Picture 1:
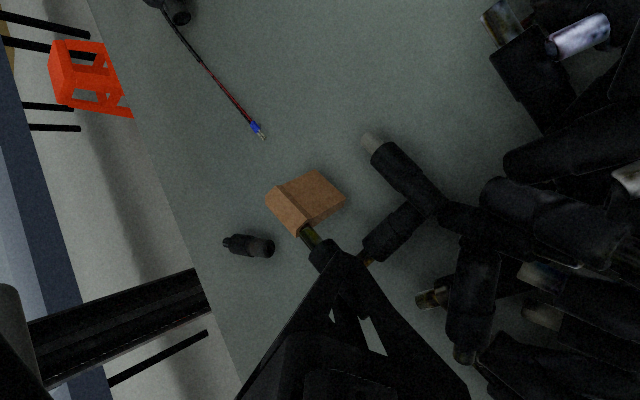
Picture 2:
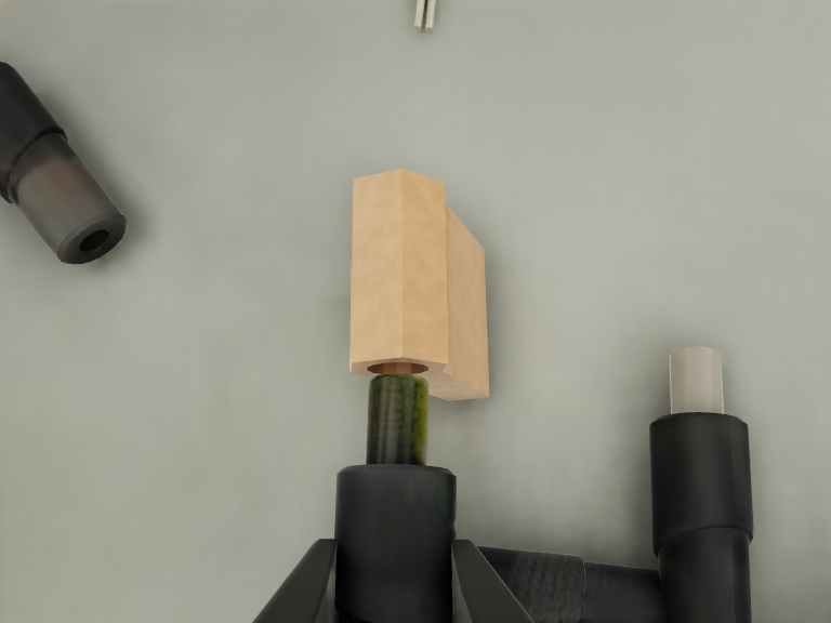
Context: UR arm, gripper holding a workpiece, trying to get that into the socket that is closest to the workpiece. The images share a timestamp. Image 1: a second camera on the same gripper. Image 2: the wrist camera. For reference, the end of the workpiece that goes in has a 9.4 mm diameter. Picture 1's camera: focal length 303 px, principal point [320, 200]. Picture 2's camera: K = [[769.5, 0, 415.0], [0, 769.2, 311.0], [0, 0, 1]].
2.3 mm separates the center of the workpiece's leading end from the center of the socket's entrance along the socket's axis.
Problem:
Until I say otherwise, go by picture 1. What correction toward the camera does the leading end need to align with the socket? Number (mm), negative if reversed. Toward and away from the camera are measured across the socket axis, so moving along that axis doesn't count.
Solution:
-2.5
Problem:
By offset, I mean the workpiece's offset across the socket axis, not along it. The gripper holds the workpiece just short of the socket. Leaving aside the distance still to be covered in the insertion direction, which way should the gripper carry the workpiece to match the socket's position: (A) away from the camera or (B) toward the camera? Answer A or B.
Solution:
A
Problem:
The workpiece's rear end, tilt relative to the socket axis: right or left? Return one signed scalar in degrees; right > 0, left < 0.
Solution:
-2
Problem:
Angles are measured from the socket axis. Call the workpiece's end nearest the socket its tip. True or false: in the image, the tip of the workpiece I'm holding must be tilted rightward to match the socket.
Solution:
False
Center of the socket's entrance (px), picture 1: [305, 227]
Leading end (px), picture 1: [304, 231]
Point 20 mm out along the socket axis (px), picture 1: [328, 251]
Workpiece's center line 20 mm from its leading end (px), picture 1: [326, 256]
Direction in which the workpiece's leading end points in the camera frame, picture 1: [-0.62, -0.66, 0.42]
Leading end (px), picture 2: [398, 379]
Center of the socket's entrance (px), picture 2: [397, 368]
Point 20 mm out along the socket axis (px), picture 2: [398, 497]
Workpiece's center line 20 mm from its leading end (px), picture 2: [395, 512]
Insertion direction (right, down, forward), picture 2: [-0.01, -0.96, 0.28]
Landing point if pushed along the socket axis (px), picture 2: [398, 364]
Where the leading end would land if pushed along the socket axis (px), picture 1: [302, 228]
